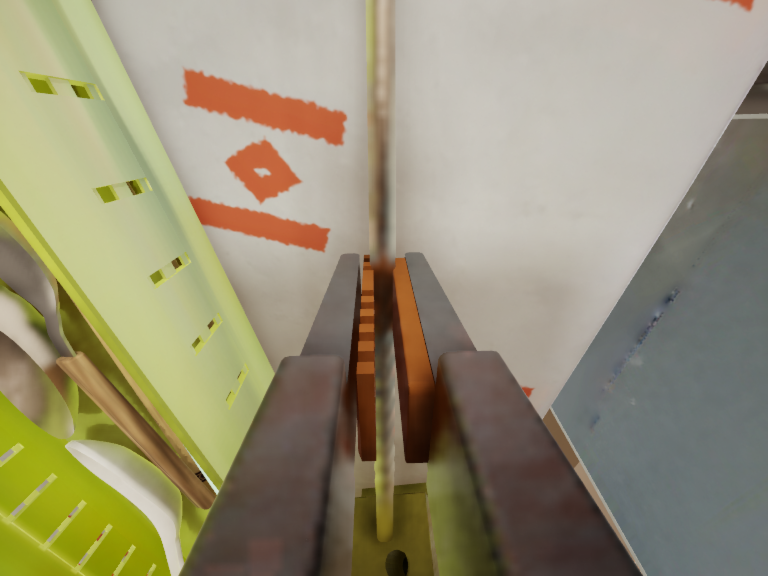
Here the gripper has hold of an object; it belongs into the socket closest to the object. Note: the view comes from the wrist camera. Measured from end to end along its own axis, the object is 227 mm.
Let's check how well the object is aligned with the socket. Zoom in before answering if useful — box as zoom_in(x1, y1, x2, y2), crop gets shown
zoom_in(330, 446, 460, 576)
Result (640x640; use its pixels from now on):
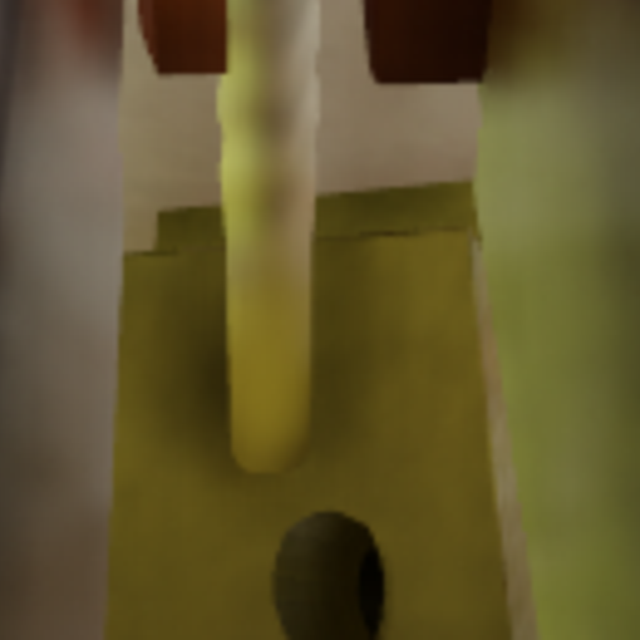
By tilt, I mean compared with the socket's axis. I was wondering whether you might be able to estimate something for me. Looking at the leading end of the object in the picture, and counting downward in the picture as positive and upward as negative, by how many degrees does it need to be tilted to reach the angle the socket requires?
-23.0°
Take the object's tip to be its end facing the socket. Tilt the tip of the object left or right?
Right
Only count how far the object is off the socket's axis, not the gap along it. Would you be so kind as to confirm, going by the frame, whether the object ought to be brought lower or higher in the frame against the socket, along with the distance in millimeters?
Lower, 7 mm
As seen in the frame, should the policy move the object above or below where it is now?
Below
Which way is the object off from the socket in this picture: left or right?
left
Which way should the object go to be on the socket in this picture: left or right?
right
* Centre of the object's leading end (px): [270, 434]
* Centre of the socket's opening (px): [329, 584]
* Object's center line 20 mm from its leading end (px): [269, 246]
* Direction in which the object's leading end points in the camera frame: [0.00, 0.91, 0.42]
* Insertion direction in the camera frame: [0.20, 0.66, 0.73]
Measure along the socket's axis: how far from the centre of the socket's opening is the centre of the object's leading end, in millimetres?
Can't tell exactly from nearly end-on: probably 0 to 8 mm. A look from the side would help.
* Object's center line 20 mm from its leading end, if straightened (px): [203, 403]
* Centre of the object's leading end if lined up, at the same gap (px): [321, 583]
